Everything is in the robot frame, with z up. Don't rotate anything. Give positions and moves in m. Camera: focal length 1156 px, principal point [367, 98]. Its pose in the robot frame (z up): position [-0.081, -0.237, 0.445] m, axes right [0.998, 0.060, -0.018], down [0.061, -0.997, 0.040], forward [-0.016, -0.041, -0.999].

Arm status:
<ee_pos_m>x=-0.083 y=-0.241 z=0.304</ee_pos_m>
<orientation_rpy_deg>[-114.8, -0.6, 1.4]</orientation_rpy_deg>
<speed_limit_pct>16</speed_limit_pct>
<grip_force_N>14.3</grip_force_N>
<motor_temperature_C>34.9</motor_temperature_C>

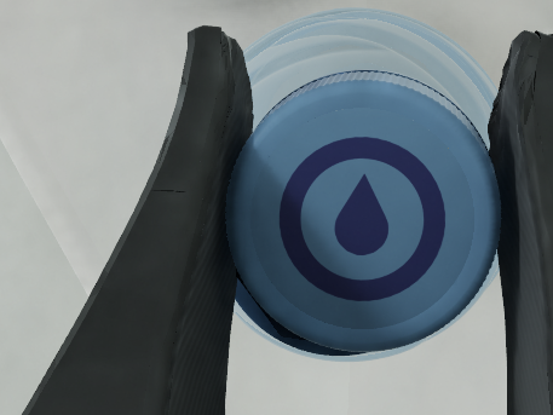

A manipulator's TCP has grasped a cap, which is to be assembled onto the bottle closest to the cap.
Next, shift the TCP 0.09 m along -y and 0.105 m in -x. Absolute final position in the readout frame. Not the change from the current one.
x=-0.188 y=-0.331 z=0.304
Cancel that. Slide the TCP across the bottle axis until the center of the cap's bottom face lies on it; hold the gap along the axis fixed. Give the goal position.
x=-0.087 y=-0.248 z=0.304
